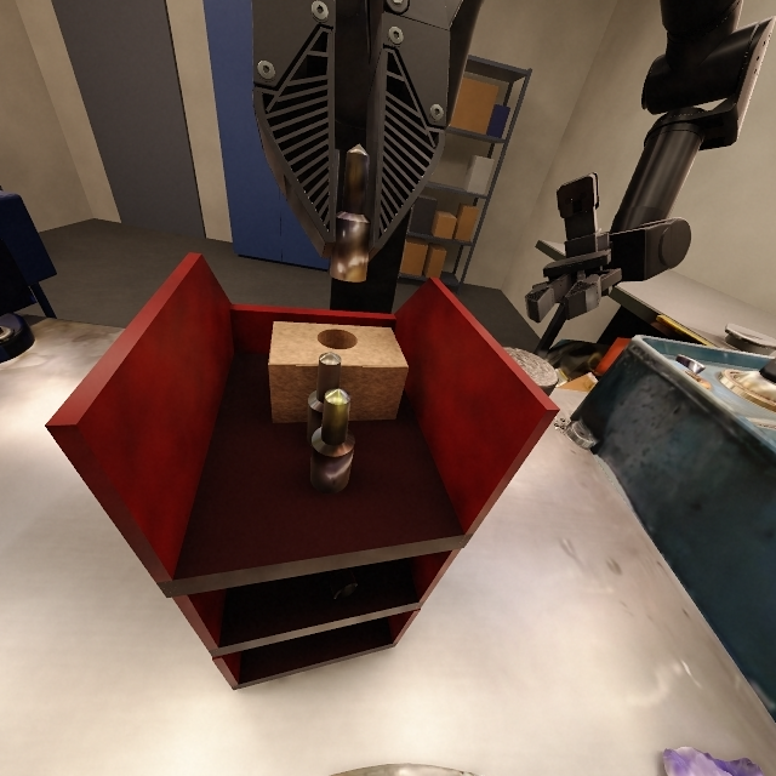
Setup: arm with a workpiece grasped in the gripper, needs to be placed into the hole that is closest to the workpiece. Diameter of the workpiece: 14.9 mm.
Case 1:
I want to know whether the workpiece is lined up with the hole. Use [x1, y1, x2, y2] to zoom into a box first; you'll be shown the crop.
[220, 110, 500, 390]
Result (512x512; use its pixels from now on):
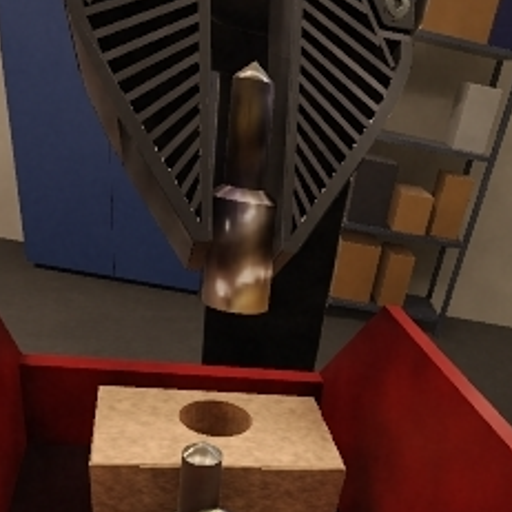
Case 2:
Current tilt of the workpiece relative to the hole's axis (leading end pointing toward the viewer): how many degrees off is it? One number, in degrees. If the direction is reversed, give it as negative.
+6
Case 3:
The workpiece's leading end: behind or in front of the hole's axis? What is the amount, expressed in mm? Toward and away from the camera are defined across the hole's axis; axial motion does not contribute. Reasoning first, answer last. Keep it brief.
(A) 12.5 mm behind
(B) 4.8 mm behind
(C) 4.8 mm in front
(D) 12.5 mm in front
Leading end at (235, 304), hole at (216, 417)
Gap along the axis ≈ 27.4 mm
Pushed straight in, it lands at (225, 409)
Its miss has a component of 9.3 px away from the viewer
Scale that way ≈ 1.95 px/mm
Offset = 9.3 / 1.95 = 4.8 mm
Answer: B
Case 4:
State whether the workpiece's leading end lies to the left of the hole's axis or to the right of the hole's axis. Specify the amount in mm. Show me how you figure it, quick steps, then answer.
Leading end at (235, 304), hole at (216, 417)
Gap along the axis ≈ 27.4 mm
Pushed straight in, it lands at (225, 409)
Its miss has a component of 8.4 px to the right
Scale that way ≈ 3.97 px/mm
Offset = 8.4 / 3.97 = 2.1 mm
Answer: right, 2.1 mm
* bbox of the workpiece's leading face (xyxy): [202, 295, 267, 313]
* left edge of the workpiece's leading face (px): (202, 299)
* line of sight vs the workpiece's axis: 76 degrees
